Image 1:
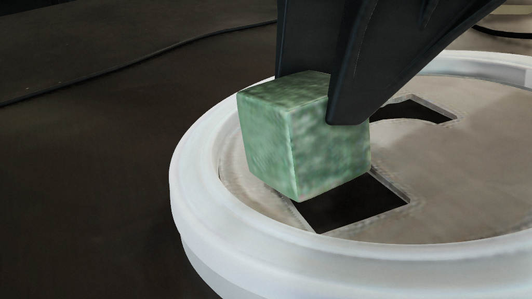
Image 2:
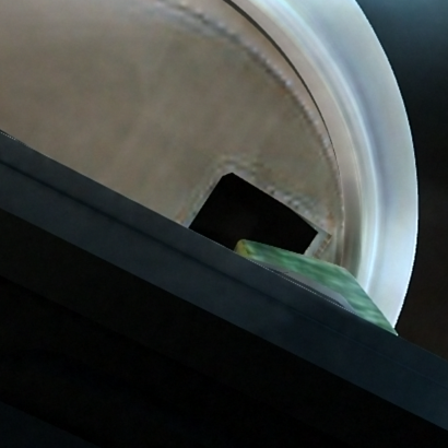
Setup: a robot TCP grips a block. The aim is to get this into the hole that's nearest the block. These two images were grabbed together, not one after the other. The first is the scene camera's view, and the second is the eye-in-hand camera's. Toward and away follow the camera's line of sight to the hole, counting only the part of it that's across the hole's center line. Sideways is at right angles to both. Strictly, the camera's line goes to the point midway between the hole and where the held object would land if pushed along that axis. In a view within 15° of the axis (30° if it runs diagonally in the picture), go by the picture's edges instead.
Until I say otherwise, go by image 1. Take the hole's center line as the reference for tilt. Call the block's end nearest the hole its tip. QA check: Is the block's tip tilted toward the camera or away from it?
The tip is tilted 3.4° toward the camera.
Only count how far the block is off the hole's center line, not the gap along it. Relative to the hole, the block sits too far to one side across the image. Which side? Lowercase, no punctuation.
left
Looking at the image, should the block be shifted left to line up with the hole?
No
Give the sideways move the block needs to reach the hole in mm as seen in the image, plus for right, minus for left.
+9 mm
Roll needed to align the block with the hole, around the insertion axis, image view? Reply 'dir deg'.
cw 12.7
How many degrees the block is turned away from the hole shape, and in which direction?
12.7° counterclockwise
